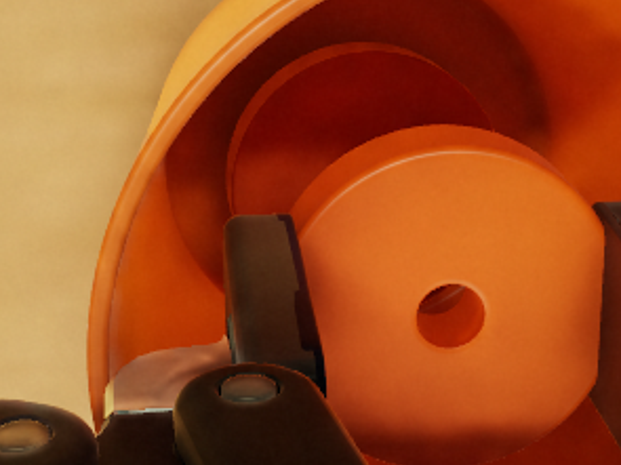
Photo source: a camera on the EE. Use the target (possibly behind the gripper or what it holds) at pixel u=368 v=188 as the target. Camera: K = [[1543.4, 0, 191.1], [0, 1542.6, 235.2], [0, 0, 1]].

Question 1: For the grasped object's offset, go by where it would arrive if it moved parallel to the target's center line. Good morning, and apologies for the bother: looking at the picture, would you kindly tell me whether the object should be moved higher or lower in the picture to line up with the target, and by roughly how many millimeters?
Higher, by 1.7 mm
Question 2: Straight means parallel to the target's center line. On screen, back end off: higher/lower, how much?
Lower, 3°
